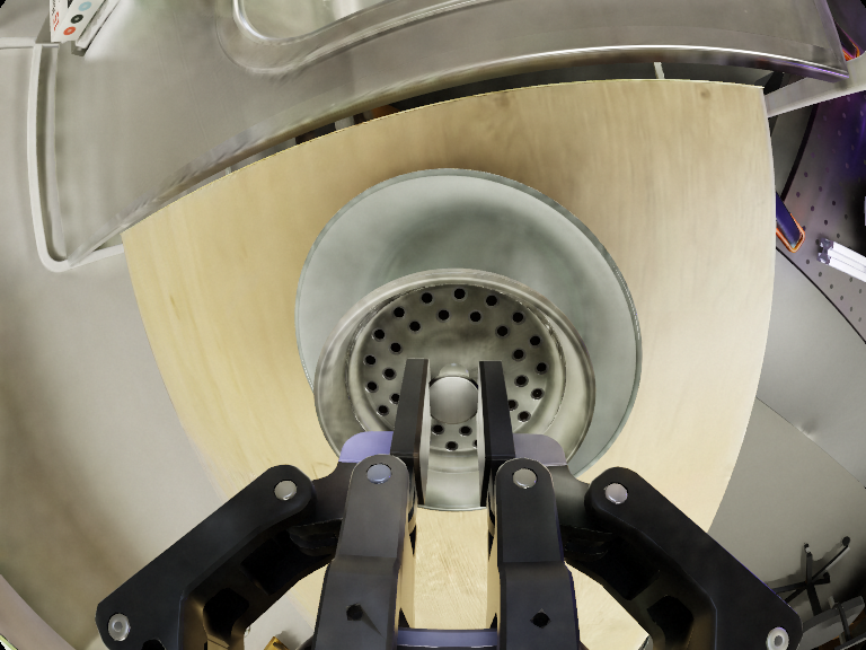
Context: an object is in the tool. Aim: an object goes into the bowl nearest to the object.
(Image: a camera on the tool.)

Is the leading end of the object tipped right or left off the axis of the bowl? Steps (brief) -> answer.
Leading end at [455, 377]
20 mm back along its center line: [454, 410]
If it were straight, that would be at [435, 408]
The difference has a component of 18.3 px right
At about 3.39 px/mm, that's 18.3 / 3.39 = 5.4 mm
Its rear end leans asin(5.4 / 20) = 16° that way, so its leading end points left
=> Left
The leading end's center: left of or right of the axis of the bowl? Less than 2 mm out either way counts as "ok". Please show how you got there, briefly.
Leading end at [455, 377], bowl at [446, 368]
Gap along the axis ≈ 41.4 mm
Pushed straight in, it lands at [482, 332]
Its miss has a component of 35.0 px right
Scale that way ≈ 2.18 px/mm
Offset = 35.0 / 2.18 = 16.1 mm
=> Right
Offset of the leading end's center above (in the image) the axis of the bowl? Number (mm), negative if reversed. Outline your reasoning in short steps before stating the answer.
Leading end at [455, 377], bowl at [446, 368]
Gap along the axis ≈ 41.4 mm
Pushed straight in, it lands at [482, 332]
Its miss has a component of 41.5 px up in the image
Scale that way ≈ 2.02 px/mm
Offset = 41.5 / 2.02 = 20.5 mm
=> 20.5
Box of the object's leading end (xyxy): [359, 281, 551, 451]
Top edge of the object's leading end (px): [457, 281]
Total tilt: 16 degrees
